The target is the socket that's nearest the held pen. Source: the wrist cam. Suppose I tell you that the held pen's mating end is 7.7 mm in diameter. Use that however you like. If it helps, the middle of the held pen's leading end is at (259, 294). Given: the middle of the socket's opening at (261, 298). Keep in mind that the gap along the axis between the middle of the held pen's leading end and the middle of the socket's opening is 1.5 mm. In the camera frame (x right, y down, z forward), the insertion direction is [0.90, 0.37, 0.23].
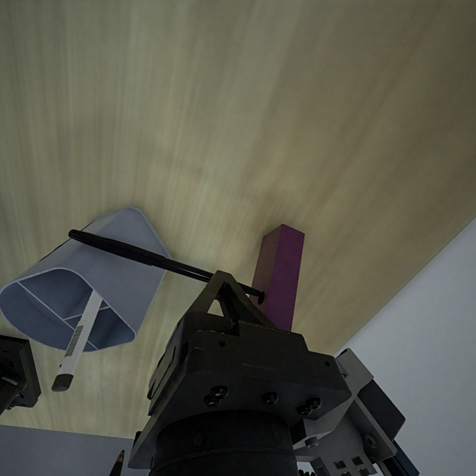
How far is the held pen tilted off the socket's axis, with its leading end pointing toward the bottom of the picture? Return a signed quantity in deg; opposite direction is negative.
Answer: -1.3
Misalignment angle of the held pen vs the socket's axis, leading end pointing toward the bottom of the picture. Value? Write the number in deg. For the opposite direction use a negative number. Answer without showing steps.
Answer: -1.3
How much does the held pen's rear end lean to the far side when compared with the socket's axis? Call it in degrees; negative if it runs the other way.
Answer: 0.0
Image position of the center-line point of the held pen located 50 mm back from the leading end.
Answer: (205, 276)
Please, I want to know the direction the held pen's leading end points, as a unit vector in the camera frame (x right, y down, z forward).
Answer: [0.91, 0.35, 0.23]
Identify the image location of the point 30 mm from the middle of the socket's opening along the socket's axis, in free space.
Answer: (229, 287)
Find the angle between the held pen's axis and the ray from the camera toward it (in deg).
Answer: 66.0 degrees
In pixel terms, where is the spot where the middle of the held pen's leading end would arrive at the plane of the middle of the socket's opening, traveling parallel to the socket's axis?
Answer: (261, 294)
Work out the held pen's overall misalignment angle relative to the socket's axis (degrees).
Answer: 1.3 degrees
